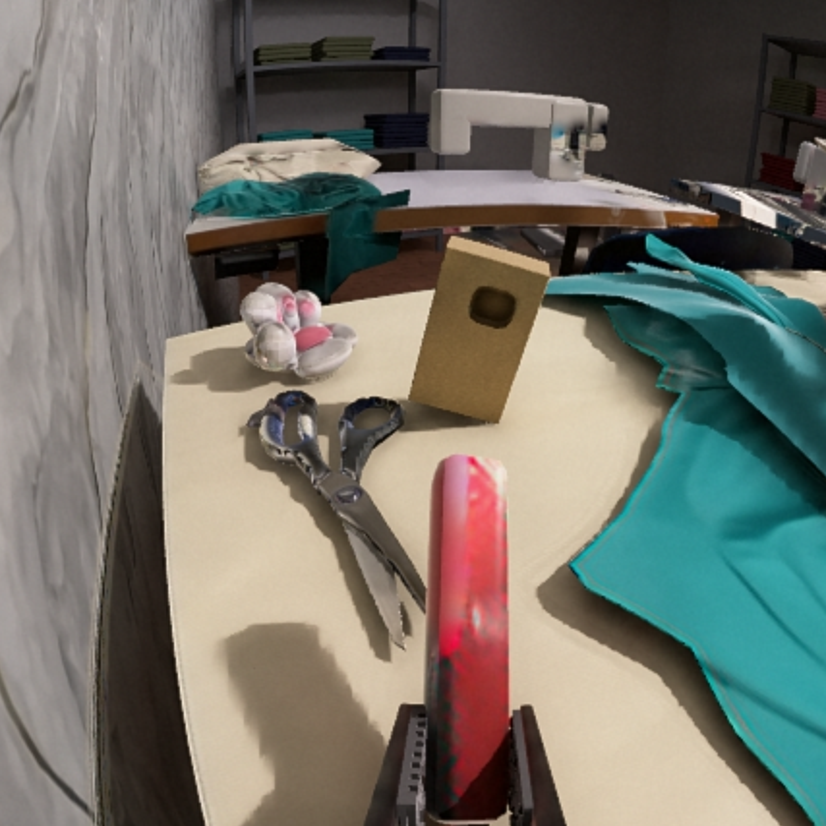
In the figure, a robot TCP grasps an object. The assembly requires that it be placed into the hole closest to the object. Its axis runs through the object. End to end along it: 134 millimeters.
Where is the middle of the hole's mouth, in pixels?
(492, 307)
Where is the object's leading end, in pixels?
(469, 463)
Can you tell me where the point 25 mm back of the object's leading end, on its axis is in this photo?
(468, 541)
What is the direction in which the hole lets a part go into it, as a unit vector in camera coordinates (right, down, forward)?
[0.09, -0.61, 0.79]
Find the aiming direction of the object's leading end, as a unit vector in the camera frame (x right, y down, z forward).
[0.01, -0.90, 0.43]
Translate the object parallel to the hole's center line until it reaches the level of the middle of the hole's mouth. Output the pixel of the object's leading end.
(491, 313)
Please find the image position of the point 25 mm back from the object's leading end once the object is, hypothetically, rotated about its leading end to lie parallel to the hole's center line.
(461, 517)
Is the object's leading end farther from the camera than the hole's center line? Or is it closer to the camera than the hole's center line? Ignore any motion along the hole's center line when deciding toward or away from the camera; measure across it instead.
farther
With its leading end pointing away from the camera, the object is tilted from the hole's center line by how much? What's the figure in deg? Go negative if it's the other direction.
-27
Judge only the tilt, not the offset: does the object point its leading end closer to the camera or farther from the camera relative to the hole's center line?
closer
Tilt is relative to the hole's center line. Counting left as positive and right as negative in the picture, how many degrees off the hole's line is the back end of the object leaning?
-7°
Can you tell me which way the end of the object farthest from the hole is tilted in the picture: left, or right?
Right
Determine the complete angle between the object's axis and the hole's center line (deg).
28
